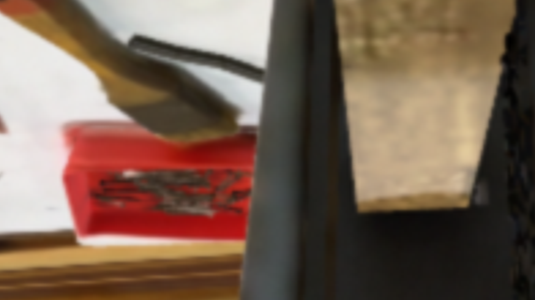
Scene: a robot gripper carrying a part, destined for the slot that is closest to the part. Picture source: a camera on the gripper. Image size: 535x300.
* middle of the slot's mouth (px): [421, 193]
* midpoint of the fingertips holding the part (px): [424, 14]
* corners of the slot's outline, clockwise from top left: [363, 183], [479, 179], [480, 203], [363, 207]
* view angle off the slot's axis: 18.2 degrees
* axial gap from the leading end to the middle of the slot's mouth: 2.2 mm
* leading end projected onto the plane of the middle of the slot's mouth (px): [412, 205]
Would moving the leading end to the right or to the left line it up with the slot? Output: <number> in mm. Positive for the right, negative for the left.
1.7
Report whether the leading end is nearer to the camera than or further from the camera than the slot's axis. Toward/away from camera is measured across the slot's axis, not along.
nearer
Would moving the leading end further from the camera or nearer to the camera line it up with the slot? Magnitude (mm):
further, 2.6 mm
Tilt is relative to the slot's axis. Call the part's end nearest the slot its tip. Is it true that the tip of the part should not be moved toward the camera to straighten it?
No
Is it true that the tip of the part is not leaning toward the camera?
Yes
